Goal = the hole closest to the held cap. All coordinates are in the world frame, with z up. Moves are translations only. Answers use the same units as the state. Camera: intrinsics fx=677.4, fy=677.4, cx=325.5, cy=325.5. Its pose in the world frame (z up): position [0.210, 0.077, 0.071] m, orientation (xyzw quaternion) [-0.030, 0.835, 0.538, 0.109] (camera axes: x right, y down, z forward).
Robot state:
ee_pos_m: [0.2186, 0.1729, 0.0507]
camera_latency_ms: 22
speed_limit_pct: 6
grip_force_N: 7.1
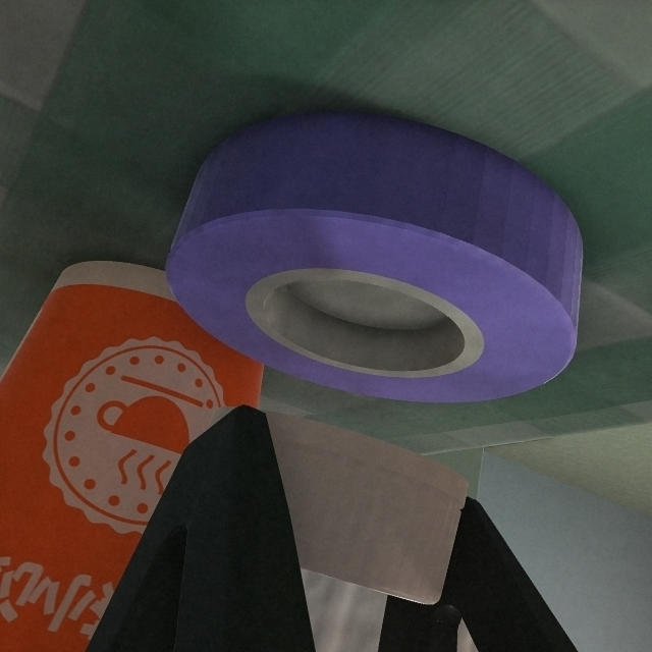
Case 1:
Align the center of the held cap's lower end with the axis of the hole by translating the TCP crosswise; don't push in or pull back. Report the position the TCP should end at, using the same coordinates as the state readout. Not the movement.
[0.2211, 0.1936, 0.0507]
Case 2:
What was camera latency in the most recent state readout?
22 ms
